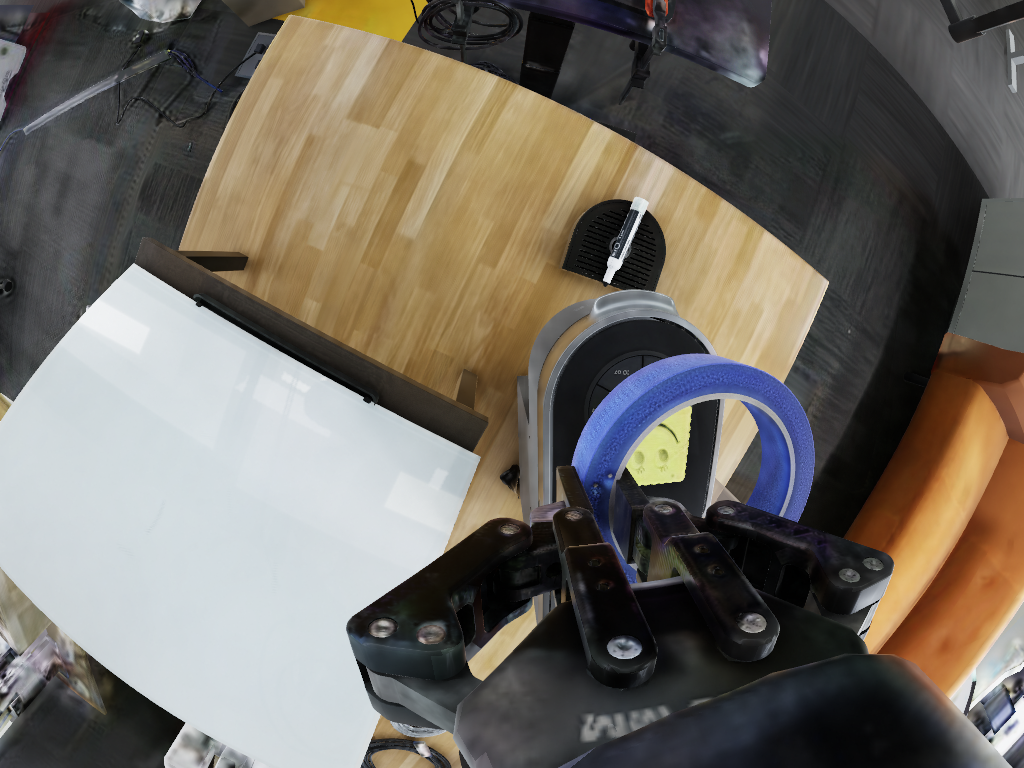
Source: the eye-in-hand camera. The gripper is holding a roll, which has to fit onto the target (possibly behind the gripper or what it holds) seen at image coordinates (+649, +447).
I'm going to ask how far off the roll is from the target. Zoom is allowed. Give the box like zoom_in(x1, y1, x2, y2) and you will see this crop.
zoom_in(460, 260, 830, 630)
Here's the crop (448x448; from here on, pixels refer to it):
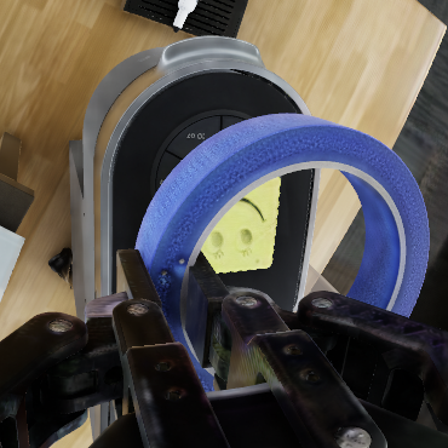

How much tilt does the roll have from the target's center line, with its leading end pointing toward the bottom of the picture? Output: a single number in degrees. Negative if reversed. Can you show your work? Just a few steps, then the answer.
Leading end at [274, 258]
20 mm back along its center line: [297, 281]
If it were straight, that would be at [298, 284]
The difference has a component of 2.7 px toward the top of the picture
At about 2.78 px/mm, that's 2.7 / 2.78 = 1.0 mm
Its rear end leans asin(1.0 / 20) = 3° that way, so its leading end points toward the bottom of the picture
So: 3

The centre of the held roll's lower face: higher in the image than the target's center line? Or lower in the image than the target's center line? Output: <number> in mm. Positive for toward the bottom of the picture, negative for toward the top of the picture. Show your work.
Leading end at [274, 258], target at [229, 227]
Gap along the axis ≈ 68.5 mm
Pushed straight on, it lands at [216, 196]
Its miss has a component of 32.3 px toward the top of the picture
Scale that way ≈ 1.98 px/mm
Offset = 32.3 / 1.98 = 16.3 mm
So: -16.3

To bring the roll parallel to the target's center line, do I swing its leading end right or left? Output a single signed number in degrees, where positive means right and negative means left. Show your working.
Leading end at [274, 258]
20 mm back along its center line: [297, 281]
If it were straight, that would be at [298, 284]
The difference has a component of 1.3 px left
At about 2.7 px/mm, that's 1.3 / 2.7 = 0.5 mm
Its rear end leans asin(0.5 / 20) = 1° that way, so its leading end points right
So: -1
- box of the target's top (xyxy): [176, 174, 282, 278]
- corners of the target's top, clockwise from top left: [180, 180], [282, 174], [272, 268], [176, 278]
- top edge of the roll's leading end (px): [288, 113]
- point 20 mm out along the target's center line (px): [244, 244]
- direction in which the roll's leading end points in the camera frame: [-0.02, -0.20, 0.98]
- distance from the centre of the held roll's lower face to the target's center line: 18.3 mm
